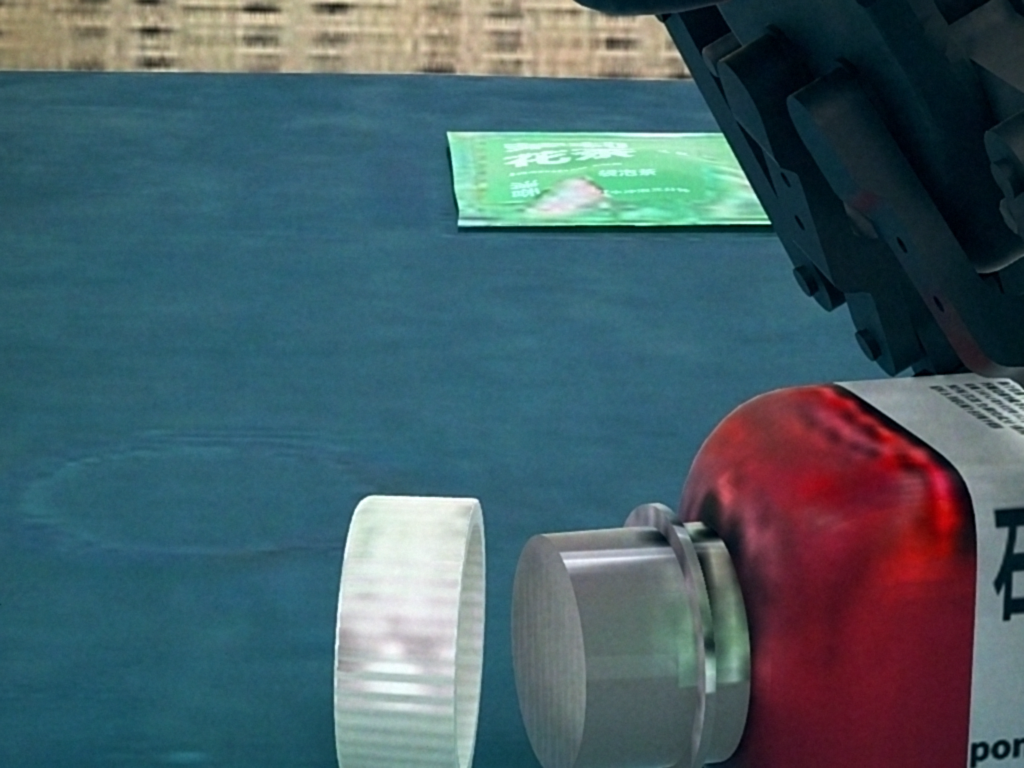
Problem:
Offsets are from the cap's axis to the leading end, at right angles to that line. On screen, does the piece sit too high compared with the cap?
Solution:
No

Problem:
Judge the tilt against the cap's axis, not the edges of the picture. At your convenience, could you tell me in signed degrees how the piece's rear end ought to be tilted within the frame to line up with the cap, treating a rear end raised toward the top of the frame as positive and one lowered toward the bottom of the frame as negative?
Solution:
-8°

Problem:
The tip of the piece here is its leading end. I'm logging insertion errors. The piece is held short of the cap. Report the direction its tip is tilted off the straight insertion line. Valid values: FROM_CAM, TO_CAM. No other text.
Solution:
TO_CAM
